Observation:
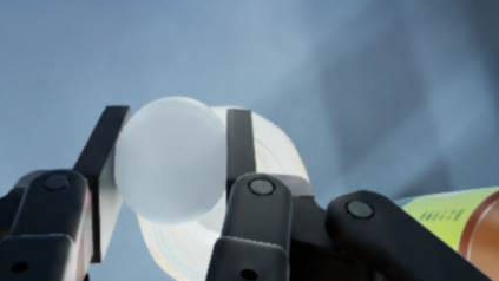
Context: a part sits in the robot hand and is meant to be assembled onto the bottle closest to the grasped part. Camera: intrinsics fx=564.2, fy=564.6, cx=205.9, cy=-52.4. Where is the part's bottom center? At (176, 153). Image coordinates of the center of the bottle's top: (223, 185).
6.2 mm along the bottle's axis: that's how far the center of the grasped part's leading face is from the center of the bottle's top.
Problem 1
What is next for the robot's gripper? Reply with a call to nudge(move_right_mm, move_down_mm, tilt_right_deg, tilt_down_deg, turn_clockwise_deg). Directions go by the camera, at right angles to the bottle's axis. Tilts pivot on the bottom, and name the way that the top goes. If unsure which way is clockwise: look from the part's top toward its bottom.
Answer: nudge(12.7, 7.8, 0, -13, 0)

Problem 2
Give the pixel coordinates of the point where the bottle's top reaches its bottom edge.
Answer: (224, 236)

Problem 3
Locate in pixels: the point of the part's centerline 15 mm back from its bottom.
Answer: (171, 162)

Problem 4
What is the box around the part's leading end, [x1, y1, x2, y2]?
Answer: [120, 96, 231, 213]

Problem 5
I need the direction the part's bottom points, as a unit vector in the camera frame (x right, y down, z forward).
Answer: [0.02, 0.21, 0.98]

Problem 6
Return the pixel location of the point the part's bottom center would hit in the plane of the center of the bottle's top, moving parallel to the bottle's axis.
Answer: (177, 155)
